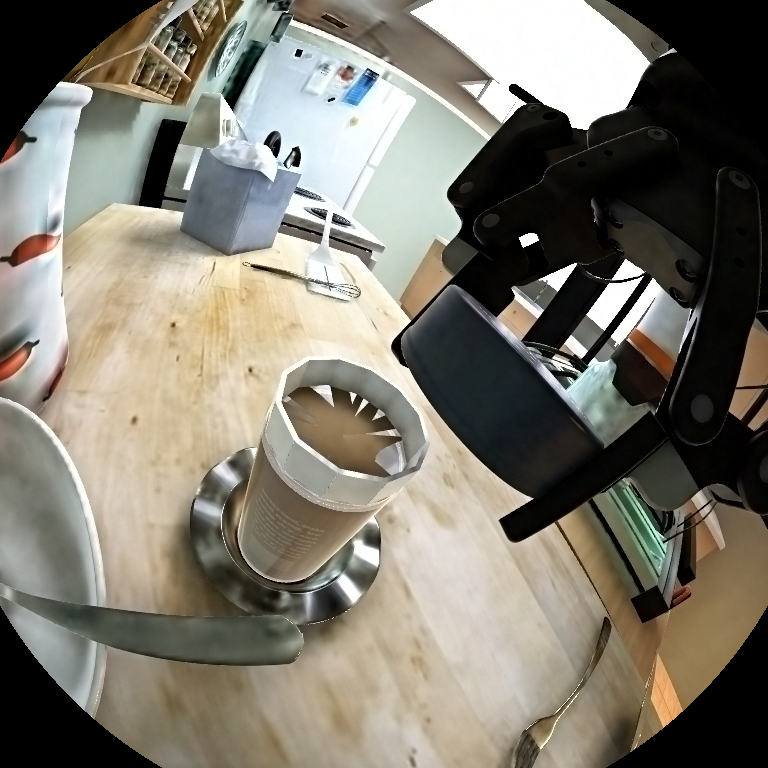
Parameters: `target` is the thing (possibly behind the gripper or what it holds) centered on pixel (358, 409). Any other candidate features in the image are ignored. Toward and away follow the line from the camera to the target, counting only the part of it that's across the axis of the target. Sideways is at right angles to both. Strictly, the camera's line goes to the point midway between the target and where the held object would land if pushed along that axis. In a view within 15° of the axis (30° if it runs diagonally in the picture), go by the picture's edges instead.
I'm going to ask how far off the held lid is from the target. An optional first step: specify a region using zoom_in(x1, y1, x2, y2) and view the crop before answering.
zoom_in(210, 280, 620, 690)
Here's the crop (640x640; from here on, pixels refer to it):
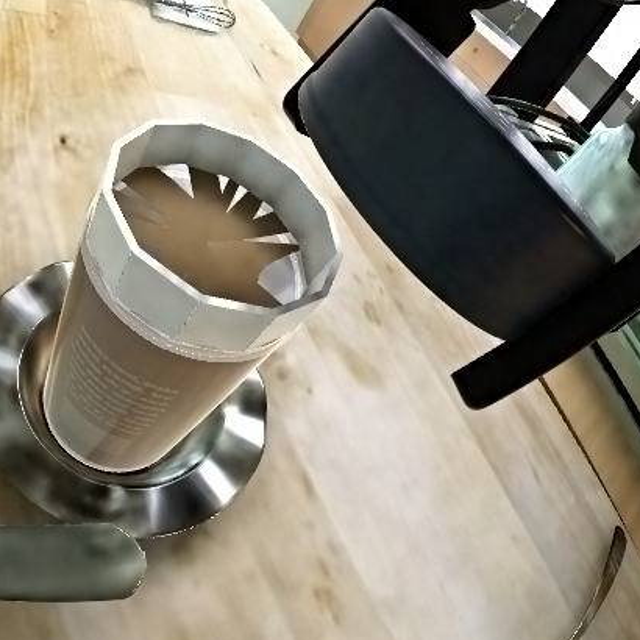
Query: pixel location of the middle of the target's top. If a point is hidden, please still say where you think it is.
(231, 202)
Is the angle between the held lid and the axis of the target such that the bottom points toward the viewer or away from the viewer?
toward
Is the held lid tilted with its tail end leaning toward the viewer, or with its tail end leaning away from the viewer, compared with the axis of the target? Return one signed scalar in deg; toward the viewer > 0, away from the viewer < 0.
-8
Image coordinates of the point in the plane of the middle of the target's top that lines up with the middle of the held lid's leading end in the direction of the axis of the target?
(351, 283)
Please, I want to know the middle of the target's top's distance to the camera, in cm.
8.3 cm
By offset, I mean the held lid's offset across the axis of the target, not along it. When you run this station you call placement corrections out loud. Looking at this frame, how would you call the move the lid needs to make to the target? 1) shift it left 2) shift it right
1
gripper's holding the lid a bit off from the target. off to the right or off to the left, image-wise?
to the right
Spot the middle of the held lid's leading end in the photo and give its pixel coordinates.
(430, 198)
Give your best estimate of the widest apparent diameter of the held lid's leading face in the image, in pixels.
341 px
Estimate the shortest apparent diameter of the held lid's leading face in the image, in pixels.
98 px
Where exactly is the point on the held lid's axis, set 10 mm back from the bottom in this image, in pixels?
(477, 153)
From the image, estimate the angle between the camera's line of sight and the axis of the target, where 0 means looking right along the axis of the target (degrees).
51 deg
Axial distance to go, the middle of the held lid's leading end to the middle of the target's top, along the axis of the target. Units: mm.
22.0 mm
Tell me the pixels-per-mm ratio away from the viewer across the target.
3.7
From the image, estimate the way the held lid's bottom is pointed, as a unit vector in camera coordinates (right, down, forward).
[-0.60, 0.68, 0.42]
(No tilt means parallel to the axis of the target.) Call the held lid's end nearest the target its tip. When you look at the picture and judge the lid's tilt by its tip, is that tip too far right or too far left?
The tip is too far left.
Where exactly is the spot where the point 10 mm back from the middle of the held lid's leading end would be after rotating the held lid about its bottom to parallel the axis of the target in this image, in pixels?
(471, 150)
